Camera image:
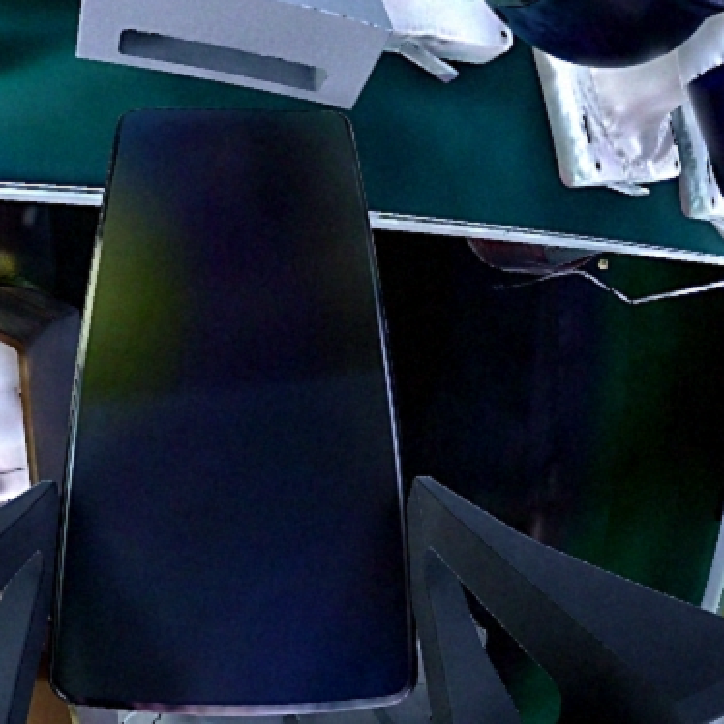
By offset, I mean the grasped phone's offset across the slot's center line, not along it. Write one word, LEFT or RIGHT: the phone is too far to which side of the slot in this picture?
RIGHT
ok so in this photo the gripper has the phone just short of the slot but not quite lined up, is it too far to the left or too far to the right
too far to the right
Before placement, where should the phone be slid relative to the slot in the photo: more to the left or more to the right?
It should be slid more to the left.
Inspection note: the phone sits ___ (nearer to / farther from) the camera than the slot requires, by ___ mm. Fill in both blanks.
Farther from, 2.6 mm
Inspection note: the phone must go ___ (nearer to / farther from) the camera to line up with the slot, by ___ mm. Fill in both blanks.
Nearer to, 2.6 mm
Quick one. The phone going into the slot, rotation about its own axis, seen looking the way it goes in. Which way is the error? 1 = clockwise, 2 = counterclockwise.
2
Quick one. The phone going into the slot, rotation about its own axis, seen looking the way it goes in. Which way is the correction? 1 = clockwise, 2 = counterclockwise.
1
